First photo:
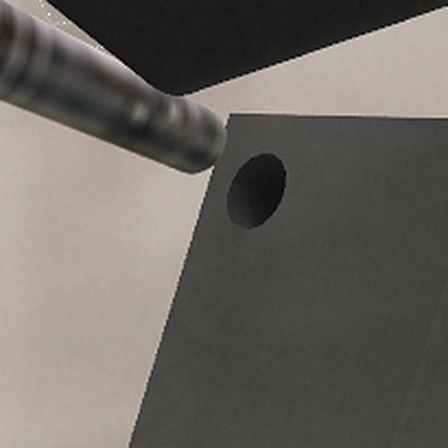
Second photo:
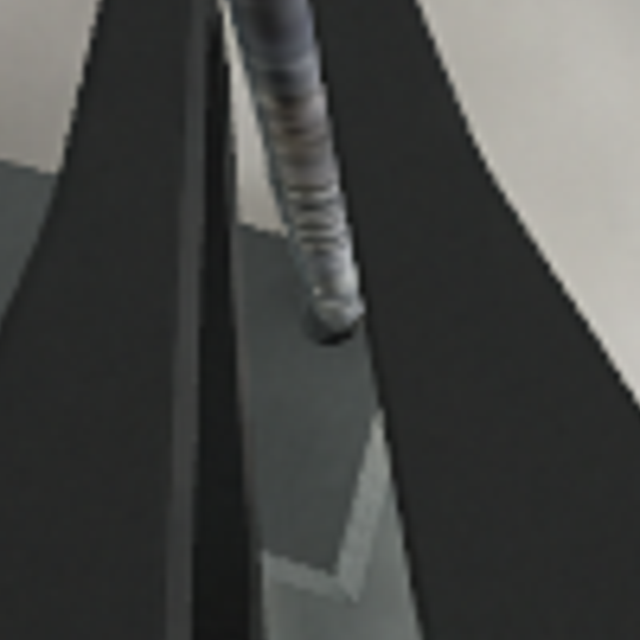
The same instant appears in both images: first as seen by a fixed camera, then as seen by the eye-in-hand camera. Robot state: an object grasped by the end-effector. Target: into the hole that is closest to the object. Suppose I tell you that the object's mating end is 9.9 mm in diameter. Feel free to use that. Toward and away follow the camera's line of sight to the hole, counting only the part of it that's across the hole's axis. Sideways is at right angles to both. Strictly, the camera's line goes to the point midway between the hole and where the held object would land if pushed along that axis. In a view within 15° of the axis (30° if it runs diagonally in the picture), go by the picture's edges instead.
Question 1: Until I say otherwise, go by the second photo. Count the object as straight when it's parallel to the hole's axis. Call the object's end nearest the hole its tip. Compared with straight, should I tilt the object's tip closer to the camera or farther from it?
Farther from the camera.
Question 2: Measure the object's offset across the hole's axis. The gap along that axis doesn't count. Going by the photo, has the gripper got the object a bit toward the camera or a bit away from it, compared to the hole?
A bit toward the camera, 2 mm.
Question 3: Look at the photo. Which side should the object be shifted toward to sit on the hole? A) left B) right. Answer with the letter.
A
